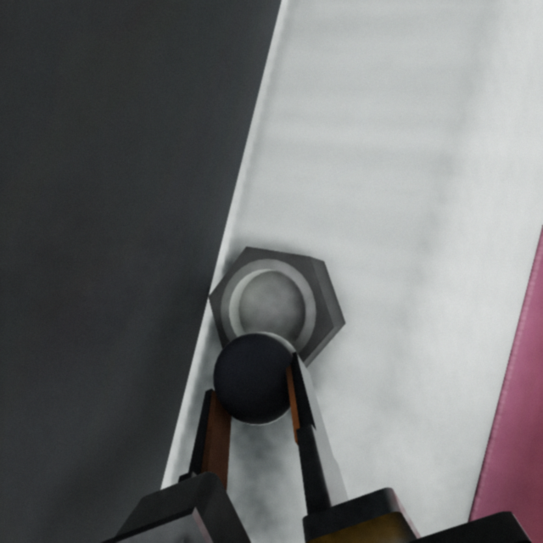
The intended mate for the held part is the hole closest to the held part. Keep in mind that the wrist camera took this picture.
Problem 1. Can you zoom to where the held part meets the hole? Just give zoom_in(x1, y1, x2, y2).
zoom_in(100, 230, 400, 530)
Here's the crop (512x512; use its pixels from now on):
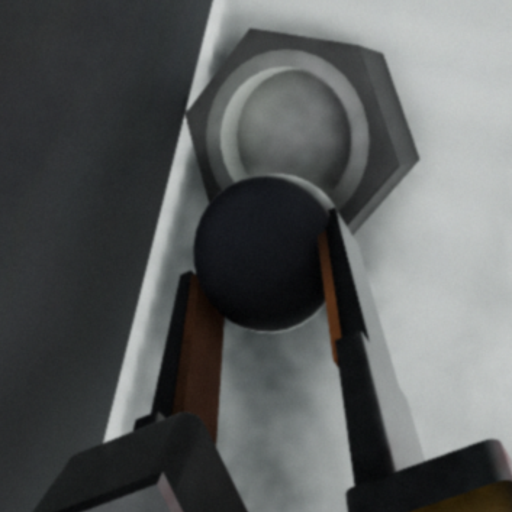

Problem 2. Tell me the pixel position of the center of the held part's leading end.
x=278, y=244

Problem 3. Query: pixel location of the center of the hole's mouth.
x=282, y=138

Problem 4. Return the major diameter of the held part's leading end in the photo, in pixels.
146

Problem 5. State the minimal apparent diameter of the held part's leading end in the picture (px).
135

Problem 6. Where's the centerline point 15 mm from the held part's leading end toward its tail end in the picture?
x=265, y=252

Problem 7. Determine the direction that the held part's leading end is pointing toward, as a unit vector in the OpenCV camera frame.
[0.24, 0.13, 0.96]

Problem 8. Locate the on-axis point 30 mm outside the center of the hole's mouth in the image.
x=240, y=142

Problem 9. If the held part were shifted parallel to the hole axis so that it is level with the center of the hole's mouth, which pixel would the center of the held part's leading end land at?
x=300, y=234

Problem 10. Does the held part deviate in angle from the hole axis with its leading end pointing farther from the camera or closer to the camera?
farther

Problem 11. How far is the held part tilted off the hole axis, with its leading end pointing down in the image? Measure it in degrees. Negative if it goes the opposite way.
1

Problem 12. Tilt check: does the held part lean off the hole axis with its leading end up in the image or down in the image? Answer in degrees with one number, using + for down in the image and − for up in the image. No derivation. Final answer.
1

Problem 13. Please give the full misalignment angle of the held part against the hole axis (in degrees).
11
